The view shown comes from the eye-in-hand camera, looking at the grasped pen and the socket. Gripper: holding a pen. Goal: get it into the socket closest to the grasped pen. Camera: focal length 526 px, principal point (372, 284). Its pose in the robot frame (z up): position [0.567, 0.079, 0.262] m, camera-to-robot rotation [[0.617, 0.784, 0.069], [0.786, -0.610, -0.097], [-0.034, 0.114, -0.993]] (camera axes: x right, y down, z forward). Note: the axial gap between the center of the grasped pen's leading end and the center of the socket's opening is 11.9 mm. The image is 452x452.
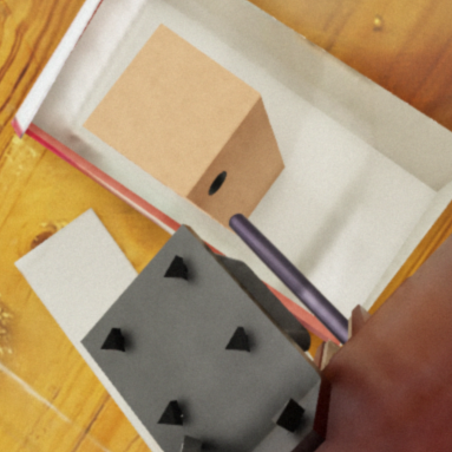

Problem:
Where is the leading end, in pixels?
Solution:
(234, 218)
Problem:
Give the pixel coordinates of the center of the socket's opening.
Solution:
(217, 183)
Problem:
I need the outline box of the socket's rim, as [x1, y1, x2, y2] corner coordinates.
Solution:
[209, 172, 225, 193]
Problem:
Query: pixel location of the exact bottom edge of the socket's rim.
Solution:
(210, 193)
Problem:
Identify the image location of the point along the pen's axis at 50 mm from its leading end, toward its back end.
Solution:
(330, 317)
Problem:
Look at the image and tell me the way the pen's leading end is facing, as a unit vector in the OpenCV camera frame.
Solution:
[-0.70, -0.69, 0.21]
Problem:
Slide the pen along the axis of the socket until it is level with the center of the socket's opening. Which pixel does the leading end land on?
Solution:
(206, 199)
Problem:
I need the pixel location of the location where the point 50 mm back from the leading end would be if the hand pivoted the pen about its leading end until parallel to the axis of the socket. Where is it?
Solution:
(350, 299)
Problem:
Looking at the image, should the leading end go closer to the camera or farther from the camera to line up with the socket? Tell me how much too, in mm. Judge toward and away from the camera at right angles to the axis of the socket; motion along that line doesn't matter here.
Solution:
closer, 0.1 mm
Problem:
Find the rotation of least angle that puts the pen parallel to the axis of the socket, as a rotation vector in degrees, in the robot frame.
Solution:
[-4, 15, 8]
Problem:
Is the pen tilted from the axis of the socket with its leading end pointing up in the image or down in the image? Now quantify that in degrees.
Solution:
up, 10°
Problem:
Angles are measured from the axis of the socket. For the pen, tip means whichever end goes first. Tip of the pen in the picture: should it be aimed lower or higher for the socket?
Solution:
lower
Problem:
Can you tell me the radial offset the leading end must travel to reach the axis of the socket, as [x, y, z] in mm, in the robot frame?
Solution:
[-2.0, 6.5, -0.9]
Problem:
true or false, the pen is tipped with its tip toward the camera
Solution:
false
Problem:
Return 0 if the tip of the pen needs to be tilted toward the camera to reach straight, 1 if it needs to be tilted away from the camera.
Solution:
0
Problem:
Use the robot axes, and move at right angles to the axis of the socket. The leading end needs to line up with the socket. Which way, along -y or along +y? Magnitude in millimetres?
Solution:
+y, 6.5 mm
